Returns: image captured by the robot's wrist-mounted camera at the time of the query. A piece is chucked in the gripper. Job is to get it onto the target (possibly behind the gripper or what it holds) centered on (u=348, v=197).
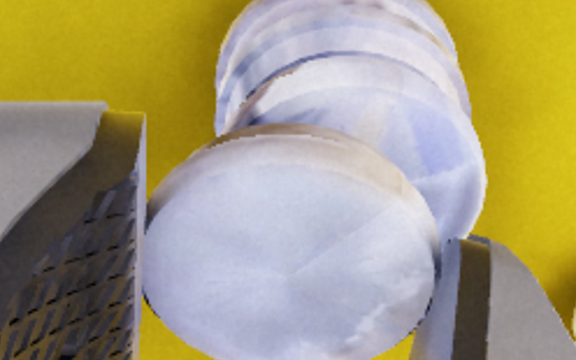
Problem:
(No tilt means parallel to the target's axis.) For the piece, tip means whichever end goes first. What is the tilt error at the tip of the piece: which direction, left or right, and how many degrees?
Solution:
Right, 3°

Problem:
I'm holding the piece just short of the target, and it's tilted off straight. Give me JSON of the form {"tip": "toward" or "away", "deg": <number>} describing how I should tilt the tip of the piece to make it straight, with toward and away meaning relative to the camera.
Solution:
{"tip": "away", "deg": 2}

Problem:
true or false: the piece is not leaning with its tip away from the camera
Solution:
true

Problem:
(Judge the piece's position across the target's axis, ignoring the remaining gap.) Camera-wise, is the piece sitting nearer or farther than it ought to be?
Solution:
nearer

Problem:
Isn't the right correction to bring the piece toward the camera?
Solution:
No

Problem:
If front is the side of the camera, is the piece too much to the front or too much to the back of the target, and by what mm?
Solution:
Too much to the front, 0.9 mm.

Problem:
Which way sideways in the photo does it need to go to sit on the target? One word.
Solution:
right
